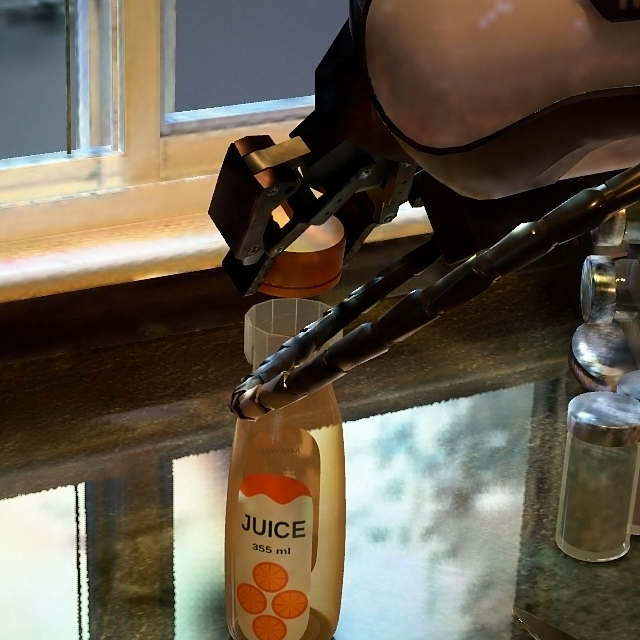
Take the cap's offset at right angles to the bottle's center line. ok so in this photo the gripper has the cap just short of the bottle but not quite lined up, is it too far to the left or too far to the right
too far to the left
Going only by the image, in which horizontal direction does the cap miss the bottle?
Leftward
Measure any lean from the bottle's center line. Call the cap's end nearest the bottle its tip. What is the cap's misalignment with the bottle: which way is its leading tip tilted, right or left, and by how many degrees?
Left, 6 degrees
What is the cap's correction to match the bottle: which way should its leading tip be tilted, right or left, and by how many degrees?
Right, 6 degrees
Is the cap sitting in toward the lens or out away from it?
in
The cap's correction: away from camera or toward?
Away from the camera.
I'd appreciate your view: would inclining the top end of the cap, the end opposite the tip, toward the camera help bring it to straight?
No
